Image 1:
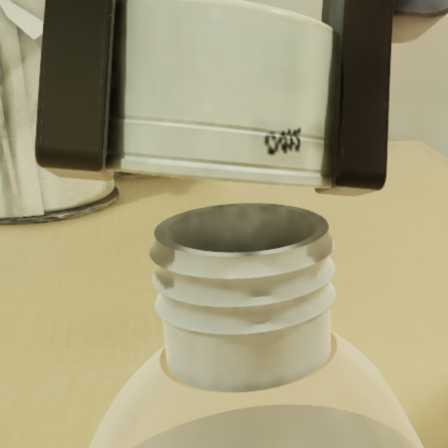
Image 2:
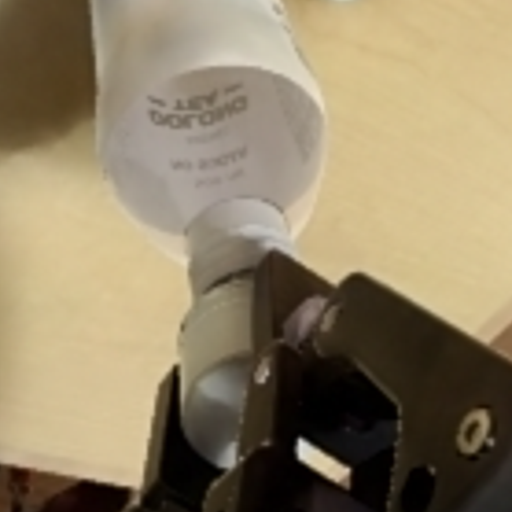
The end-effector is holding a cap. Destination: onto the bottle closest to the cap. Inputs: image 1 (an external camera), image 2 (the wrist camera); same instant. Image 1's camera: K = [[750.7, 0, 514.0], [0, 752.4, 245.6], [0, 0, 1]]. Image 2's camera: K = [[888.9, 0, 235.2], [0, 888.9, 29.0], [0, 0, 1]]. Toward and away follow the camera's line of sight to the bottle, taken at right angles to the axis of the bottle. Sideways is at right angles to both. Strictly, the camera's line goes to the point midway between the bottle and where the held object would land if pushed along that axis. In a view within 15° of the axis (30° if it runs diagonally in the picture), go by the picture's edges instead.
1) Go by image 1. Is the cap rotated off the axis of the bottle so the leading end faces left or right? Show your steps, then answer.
Leading end at (222, 178)
20 mm back along its center line: (230, 41)
If it were straight, that would be at (212, 38)
The difference has a component of 17.6 px right
At about 7.53 px/mm, that's 17.6 / 7.53 = 2.3 mm
Its tail end leans asin(2.3 / 20) = 7° that way, so its leading end points left
Answer: left
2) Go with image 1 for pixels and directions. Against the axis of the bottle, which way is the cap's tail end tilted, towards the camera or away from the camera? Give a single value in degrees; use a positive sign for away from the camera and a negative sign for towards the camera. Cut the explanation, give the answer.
14
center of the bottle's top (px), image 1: (244, 227)
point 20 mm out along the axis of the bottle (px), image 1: (236, 94)
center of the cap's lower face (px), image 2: (250, 338)
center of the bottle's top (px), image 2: (252, 303)
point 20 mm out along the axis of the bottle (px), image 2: (269, 380)
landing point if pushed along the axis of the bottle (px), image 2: (244, 310)
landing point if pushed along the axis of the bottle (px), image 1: (225, 227)
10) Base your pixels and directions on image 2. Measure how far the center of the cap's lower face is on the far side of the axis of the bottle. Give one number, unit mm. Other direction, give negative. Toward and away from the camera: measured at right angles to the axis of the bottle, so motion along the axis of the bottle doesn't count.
1.7
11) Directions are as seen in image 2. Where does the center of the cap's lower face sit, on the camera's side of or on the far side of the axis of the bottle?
far side
